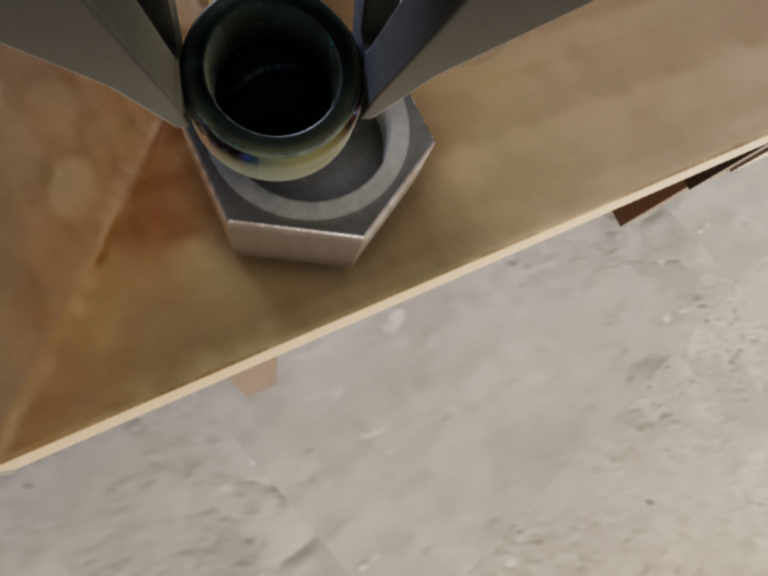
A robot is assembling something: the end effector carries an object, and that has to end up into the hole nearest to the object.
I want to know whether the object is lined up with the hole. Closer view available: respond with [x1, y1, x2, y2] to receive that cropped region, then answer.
[0, 0, 470, 470]
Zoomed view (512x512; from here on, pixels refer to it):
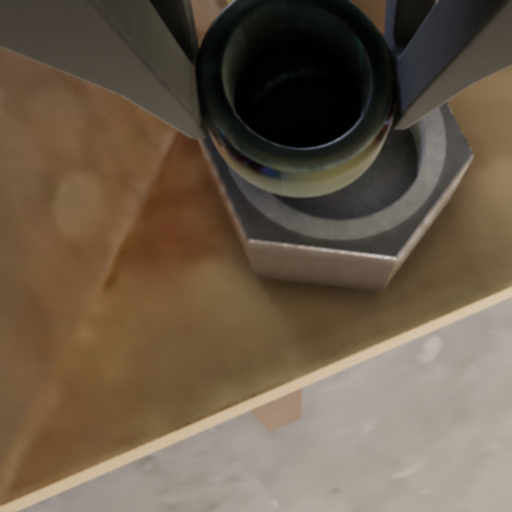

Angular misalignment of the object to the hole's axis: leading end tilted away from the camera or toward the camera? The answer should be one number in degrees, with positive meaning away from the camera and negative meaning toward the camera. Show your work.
Leading end at (298, 108)
10 mm back along its center line: (298, 90)
If it were straight, that would be at (298, 80)
The difference has a component of 9.5 px toward the camera
At about 4.97 px/mm, that's 9.5 / 4.97 = 1.9 mm
Its top leans asin(1.9 / 10) = 11° that way, so its leading end points away from the camera
Answer: 11

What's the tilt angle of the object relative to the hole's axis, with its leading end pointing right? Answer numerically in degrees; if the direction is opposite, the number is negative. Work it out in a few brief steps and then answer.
Leading end at (298, 108)
10 mm back along its center line: (298, 90)
If it were straight, that would be at (298, 80)
The difference has a component of 0.7 px right
At about 5.63 px/mm, that's 0.7 / 5.63 = 0.1 mm
Its top leans asin(0.1 / 10) = 1° that way, so its leading end points left
Answer: -1

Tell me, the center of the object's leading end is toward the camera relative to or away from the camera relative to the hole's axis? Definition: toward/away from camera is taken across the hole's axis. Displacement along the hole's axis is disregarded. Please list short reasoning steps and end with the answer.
Leading end at (298, 108), hole at (336, 133)
Gap along the axis ≈ 7.2 mm
Pushed straight in, it lands at (298, 126)
Its miss has a component of 3.3 px away from the camera
Scale that way ≈ 4.43 px/mm
Offset = 3.3 / 4.43 = 0.7 mm
Answer: away

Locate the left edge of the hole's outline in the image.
(242, 125)

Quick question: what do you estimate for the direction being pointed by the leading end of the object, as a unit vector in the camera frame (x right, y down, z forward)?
[-0.17, 0.03, 0.98]
